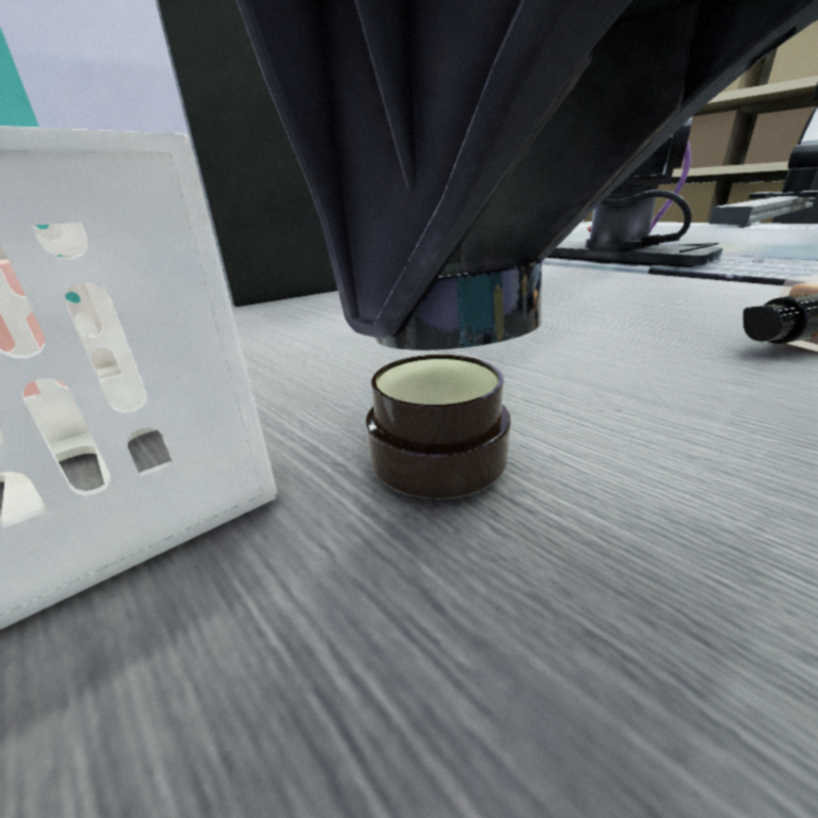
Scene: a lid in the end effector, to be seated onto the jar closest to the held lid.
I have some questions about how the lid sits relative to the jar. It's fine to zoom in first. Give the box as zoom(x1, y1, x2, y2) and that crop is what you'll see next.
zoom(360, 200, 650, 490)
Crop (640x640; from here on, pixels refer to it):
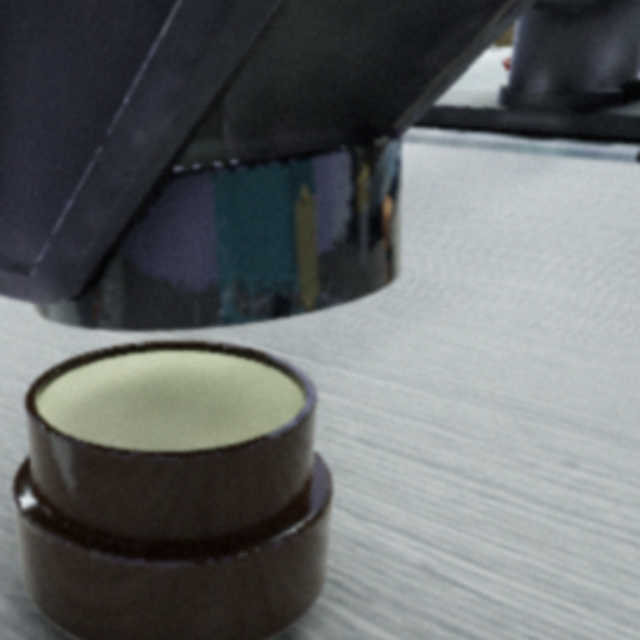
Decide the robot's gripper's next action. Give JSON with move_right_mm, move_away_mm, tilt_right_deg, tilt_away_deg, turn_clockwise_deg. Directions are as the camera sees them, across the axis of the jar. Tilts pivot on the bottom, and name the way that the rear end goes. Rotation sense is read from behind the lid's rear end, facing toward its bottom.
{"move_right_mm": -5.7, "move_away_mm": 4.1, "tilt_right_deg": 5, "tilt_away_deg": -5, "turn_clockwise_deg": 0}
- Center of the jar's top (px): (169, 389)
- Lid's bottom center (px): (212, 283)
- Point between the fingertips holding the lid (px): (220, 255)
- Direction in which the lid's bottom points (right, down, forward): [0.12, 0.92, 0.38]
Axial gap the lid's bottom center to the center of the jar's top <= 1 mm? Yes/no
No
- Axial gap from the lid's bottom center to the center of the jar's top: 16.1 mm
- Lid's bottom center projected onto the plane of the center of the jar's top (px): (211, 401)
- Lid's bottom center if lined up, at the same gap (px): (167, 275)
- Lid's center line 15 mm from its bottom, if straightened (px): (213, 158)
